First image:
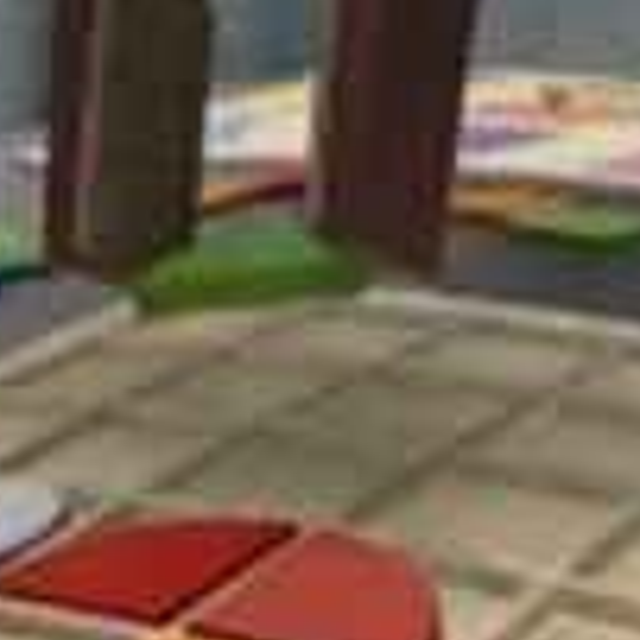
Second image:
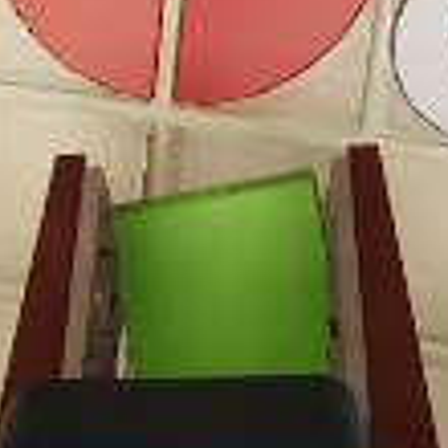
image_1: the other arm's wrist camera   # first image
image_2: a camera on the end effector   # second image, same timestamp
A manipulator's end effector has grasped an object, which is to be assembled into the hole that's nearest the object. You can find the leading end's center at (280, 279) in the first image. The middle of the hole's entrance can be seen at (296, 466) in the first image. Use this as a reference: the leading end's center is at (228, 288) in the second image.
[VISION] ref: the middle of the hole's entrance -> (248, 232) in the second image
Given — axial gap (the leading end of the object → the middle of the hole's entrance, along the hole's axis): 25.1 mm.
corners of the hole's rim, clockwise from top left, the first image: (145, 491), (273, 420), (443, 447), (323, 521)
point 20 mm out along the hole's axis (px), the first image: (283, 318)
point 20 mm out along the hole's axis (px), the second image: (233, 275)
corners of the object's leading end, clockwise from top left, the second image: (102, 206), (314, 167), (351, 367), (147, 402)
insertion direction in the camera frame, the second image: [0.12, -0.19, 0.98]
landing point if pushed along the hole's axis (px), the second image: (248, 233)
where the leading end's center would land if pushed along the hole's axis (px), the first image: (297, 466)

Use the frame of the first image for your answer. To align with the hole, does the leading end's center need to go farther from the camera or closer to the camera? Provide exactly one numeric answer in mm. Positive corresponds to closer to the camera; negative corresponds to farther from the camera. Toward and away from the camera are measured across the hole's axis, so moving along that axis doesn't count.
0.0

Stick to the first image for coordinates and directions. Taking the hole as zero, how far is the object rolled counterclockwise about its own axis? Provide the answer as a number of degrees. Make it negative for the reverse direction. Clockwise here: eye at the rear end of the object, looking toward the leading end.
18

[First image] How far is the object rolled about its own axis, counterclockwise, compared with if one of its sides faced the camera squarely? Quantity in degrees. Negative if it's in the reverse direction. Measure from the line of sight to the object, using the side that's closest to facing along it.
-19

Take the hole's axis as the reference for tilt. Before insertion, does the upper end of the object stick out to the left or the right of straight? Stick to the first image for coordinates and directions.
left

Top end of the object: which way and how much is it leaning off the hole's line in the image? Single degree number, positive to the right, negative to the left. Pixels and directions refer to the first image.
-4°

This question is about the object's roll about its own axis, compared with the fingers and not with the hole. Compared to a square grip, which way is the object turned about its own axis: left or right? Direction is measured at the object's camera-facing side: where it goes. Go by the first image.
right
